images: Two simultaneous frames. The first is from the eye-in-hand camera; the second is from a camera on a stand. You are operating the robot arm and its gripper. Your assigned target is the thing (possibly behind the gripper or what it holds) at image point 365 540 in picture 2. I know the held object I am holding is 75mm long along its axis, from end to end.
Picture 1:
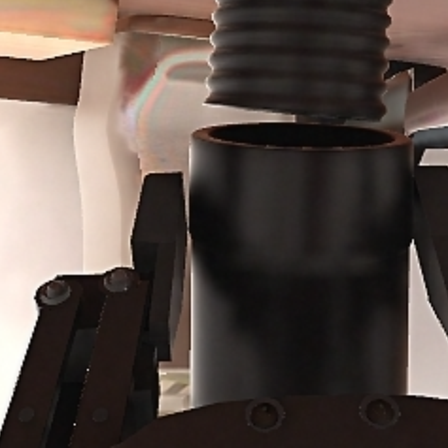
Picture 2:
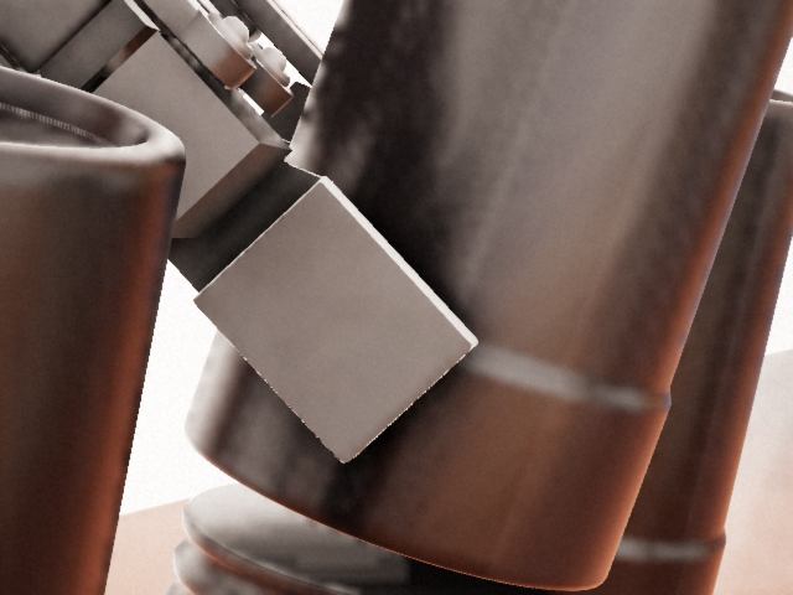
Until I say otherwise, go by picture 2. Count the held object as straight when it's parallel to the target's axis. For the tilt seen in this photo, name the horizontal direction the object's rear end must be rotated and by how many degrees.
Left, 7°

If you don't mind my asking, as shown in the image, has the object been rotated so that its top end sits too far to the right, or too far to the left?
Its top end sits 7° too far to the right.

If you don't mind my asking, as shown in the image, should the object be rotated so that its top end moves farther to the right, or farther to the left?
Its top end should move 7° farther to the left.

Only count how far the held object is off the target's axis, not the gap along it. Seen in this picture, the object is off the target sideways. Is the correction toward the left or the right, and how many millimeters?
Toward the left, 2 mm

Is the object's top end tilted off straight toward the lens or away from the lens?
Away from the lens, 3 degrees.

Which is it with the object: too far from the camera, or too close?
Too far from the camera, 2 mm.
